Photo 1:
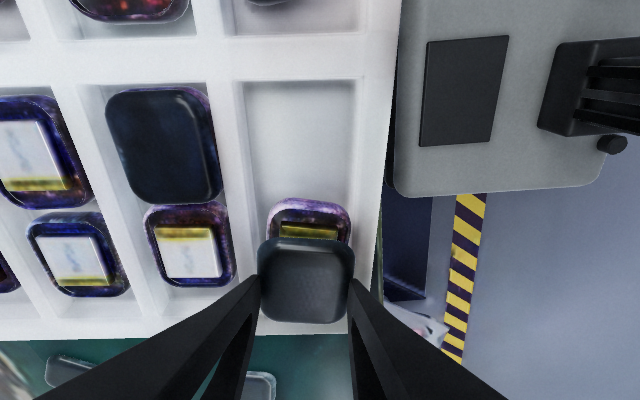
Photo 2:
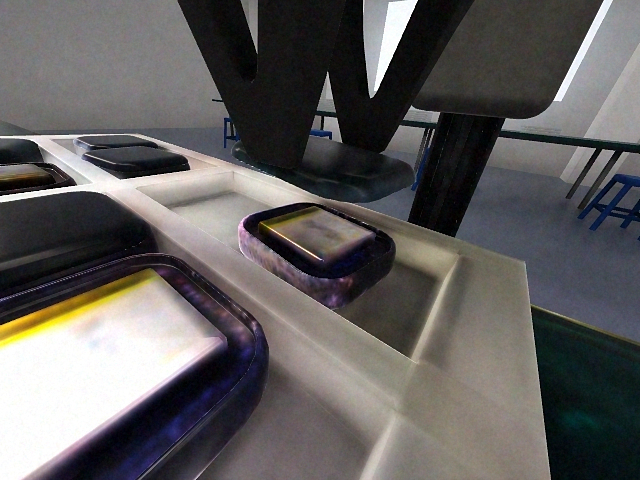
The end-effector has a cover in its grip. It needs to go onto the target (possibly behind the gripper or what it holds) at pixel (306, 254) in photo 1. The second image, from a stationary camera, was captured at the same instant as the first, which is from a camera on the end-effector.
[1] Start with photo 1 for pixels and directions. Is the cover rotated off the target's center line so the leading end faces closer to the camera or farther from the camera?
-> Closer
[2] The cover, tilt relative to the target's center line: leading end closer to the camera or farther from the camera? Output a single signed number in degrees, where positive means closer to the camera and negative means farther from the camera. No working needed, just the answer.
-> +4
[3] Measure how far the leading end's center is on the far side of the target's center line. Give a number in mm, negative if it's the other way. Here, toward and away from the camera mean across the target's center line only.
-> +0.1
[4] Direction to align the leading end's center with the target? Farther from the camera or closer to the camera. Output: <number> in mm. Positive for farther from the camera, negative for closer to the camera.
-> -0.1
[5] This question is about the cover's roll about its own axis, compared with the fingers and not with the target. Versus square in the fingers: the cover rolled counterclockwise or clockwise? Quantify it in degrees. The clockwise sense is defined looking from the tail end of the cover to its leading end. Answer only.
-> Clockwise, 1 degree
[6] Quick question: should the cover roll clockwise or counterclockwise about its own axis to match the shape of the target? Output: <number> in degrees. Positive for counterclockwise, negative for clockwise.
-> -3
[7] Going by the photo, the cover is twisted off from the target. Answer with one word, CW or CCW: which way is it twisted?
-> CCW
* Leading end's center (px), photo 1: (304, 283)
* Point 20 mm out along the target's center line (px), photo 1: (304, 284)
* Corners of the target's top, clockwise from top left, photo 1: (279, 224), (339, 230), (331, 280), (276, 275)
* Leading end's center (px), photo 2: (323, 165)
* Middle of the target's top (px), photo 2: (317, 226)
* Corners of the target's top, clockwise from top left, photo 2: (256, 220), (314, 203), (378, 231), (322, 261)
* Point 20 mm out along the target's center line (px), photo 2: (323, 162)
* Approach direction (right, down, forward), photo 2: [-0.09, 0.87, 0.49]
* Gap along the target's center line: 19.4 mm
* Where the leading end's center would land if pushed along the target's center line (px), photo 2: (318, 226)
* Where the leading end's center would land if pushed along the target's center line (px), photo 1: (306, 254)
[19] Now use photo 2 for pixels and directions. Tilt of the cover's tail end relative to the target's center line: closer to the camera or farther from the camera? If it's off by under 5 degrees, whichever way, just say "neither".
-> neither
